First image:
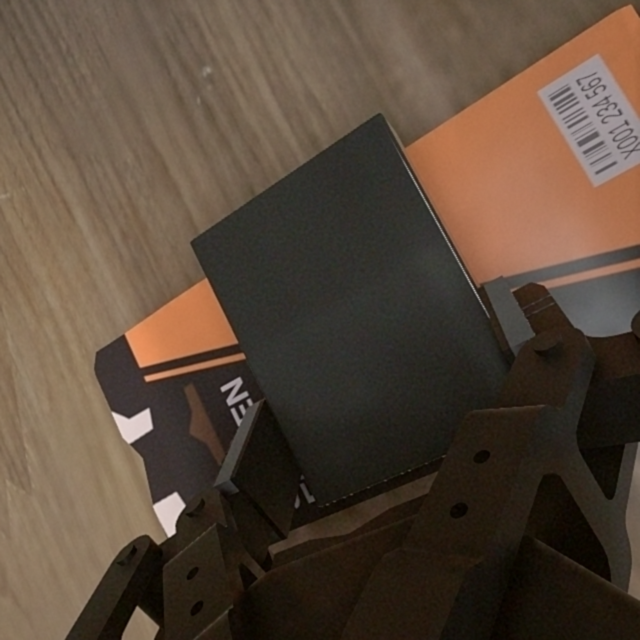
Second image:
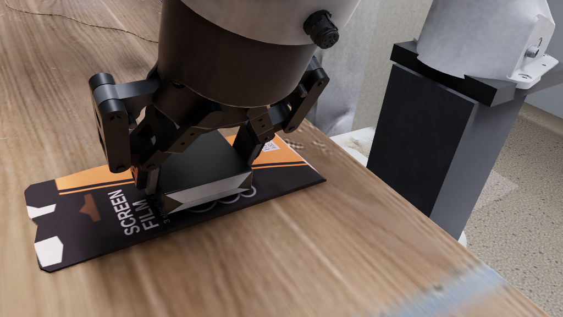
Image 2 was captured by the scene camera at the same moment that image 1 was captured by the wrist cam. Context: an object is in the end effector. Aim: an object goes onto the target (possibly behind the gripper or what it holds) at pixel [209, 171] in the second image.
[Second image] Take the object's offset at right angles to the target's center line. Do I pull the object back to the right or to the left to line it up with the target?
right

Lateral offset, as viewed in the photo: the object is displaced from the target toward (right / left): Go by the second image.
Left

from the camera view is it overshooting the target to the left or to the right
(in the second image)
to the left
